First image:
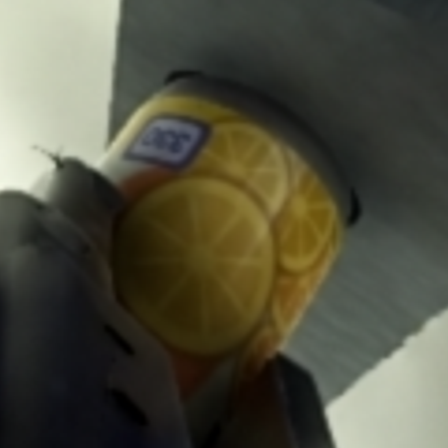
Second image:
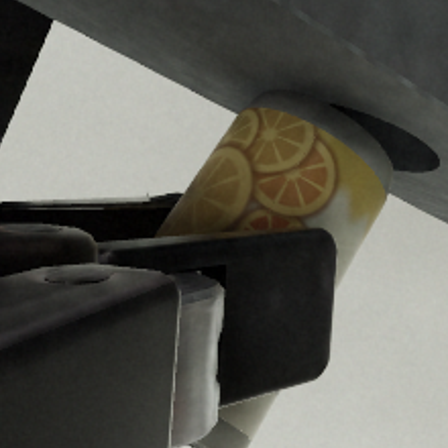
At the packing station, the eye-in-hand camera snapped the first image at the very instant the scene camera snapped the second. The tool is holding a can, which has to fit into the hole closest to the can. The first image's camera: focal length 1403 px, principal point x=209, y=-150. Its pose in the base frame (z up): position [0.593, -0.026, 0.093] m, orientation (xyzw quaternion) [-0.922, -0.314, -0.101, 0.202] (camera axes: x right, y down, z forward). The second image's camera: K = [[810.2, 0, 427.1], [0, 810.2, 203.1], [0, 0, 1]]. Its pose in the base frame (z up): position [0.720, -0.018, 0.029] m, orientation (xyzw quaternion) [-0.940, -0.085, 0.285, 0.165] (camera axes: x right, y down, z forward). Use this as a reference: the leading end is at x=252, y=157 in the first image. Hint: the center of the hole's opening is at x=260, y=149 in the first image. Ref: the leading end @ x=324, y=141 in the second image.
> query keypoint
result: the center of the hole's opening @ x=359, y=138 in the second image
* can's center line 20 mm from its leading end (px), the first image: x=163, y=290
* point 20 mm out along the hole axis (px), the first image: x=163, y=284
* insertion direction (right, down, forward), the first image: [0.58, -0.69, 0.44]
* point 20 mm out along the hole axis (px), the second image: x=321, y=247
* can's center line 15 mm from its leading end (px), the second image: x=278, y=214
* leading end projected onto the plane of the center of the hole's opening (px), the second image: x=331, y=122
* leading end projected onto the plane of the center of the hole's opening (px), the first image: x=268, y=134

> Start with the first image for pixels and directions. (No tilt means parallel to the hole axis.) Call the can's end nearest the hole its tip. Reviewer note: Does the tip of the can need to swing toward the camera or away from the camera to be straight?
The tip needs to swing 14° toward the camera.

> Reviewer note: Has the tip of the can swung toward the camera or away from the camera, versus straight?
The tip has swung 14° away from the camera.

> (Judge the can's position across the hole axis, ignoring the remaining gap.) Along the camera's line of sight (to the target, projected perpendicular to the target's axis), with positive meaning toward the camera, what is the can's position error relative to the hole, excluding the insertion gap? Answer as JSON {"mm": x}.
{"mm": 7}

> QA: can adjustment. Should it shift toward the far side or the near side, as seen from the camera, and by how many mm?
Far side, 7 mm

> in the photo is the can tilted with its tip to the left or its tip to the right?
left

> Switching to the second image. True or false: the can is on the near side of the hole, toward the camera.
True
